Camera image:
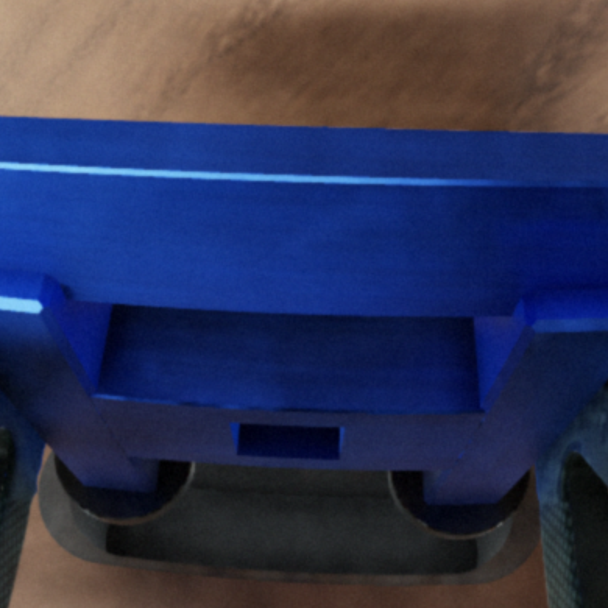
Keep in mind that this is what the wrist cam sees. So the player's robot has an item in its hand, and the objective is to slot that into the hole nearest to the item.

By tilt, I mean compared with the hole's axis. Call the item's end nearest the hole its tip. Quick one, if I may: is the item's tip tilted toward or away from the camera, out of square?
Away

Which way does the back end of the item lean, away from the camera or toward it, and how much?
Toward the camera, 5 degrees.
